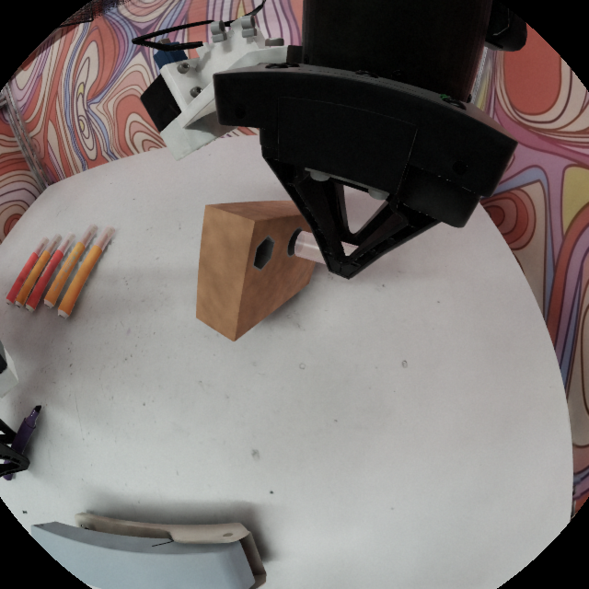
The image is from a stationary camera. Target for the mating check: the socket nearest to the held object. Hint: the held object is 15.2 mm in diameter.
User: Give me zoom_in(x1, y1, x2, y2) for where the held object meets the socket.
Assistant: zoom_in(250, 190, 350, 290)
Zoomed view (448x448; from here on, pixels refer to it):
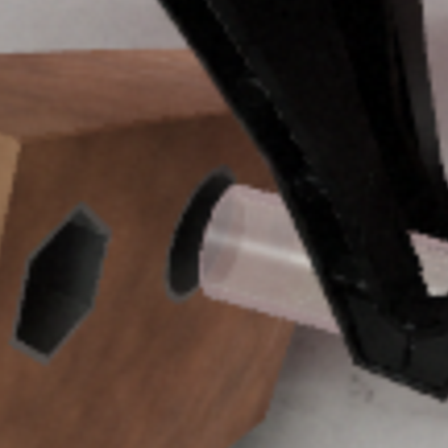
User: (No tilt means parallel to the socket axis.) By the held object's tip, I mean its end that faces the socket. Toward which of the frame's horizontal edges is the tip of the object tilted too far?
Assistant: Toward the bottom edge
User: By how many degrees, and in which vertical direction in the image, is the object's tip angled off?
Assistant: 6° down
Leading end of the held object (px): [224, 240]
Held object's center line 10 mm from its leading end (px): [295, 260]
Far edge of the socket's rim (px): [223, 242]
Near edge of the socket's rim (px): [178, 225]
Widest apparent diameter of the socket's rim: 129 px
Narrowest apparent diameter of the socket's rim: 48 px
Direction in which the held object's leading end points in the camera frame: [-0.90, -0.31, 0.31]
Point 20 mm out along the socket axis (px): [340, 289]
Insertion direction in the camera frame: [-0.87, -0.41, 0.29]
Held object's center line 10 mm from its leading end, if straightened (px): [293, 267]
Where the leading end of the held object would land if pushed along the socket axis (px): [203, 232]
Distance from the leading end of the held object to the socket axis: 0.4 mm
